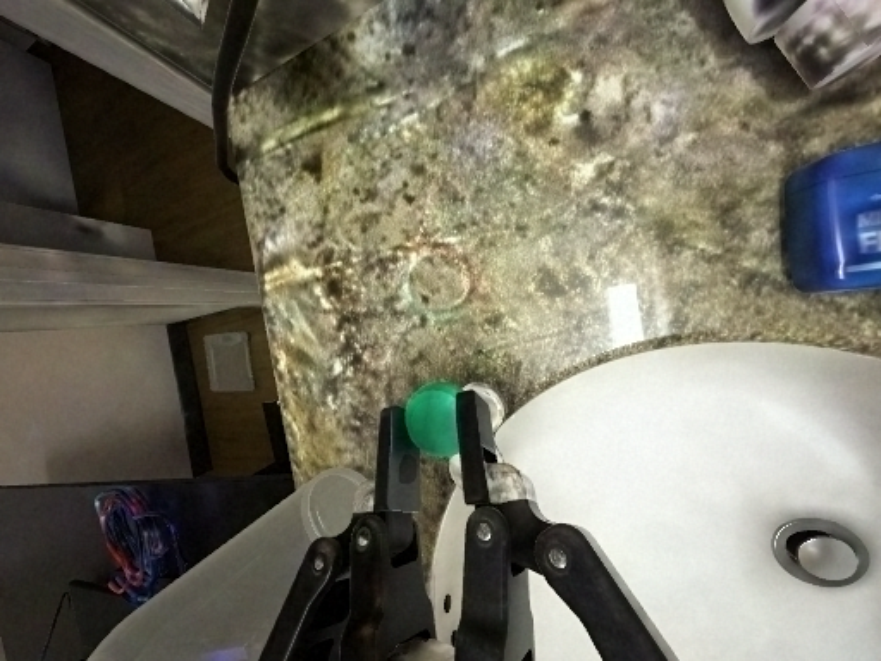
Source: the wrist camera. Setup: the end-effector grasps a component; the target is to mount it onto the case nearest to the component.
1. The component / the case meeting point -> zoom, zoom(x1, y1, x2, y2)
zoom(350, 280, 530, 460)
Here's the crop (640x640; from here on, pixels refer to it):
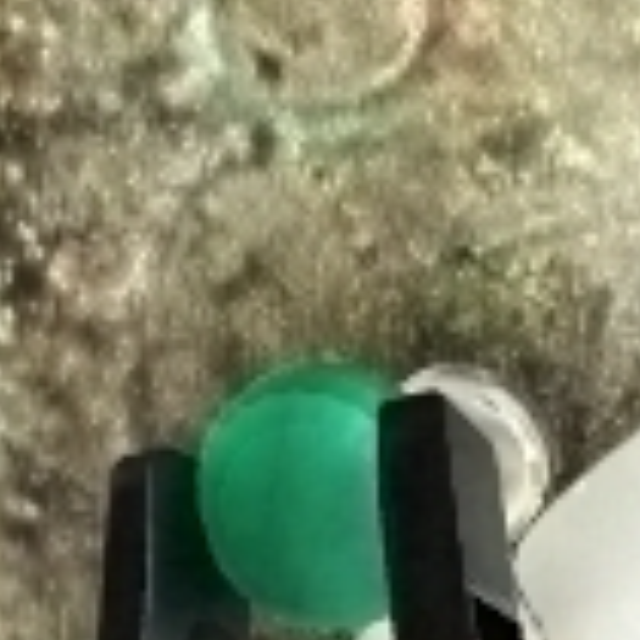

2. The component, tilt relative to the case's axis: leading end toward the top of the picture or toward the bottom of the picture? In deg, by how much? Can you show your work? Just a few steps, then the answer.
Leading end at (332, 484)
10 mm back along its center line: (306, 517)
If it were straight, that would be at (304, 514)
The difference has a component of 1.8 px toward the bottom of the picture
At about 8.43 px/mm, that's 1.8 / 8.43 = 0.2 mm
Its rear end leans asin(0.2 / 10) = 1° that way, so its leading end points toward the top of the picture
Final answer: Up, 1°

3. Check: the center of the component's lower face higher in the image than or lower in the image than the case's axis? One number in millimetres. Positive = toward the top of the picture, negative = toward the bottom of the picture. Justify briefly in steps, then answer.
Leading end at (332, 484), case at (452, 473)
Gap along the axis ≈ 34.6 mm
Pushed straight on, it lands at (404, 405)
Its miss has a component of 62.1 px toward the top of the picture
Scale that way ≈ 6.33 px/mm
Offset = 62.1 / 6.33 = 9.8 mm
Final answer: 9.8

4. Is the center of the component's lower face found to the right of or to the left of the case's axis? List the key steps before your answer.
Leading end at (332, 484), case at (452, 473)
Gap along the axis ≈ 34.6 mm
Pushed straight on, it lands at (404, 405)
Its miss has a component of 48.8 px left
Scale that way ≈ 6.31 px/mm
Offset = 48.8 / 6.31 = 7.7 mm
Final answer: Left
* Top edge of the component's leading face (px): (331, 358)
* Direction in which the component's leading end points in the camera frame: [0.31, -0.10, 0.95]
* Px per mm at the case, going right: 6.4
